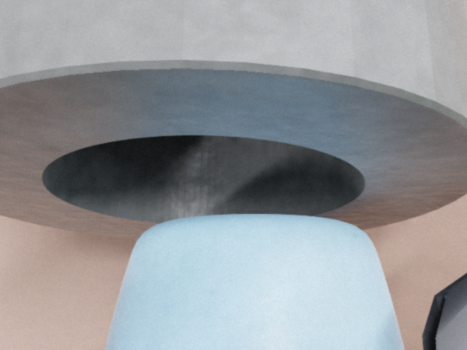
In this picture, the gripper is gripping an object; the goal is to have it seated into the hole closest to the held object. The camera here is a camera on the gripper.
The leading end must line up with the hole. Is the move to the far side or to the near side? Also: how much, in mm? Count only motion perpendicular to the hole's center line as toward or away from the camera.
Near side, 13.4 mm

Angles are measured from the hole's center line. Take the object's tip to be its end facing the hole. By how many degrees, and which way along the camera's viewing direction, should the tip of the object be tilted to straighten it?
5° away from the camera

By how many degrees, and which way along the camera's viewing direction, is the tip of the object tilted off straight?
5° toward the camera
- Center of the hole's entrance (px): (206, 191)
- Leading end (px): (254, 226)
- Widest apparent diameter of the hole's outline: 323 px
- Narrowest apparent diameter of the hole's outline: 90 px
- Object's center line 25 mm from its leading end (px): (254, 337)
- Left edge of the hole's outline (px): (48, 190)
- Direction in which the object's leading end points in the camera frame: [0.00, -0.97, 0.24]
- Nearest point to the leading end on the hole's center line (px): (206, 212)
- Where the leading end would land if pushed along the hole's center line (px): (254, 207)
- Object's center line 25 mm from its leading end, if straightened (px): (254, 337)
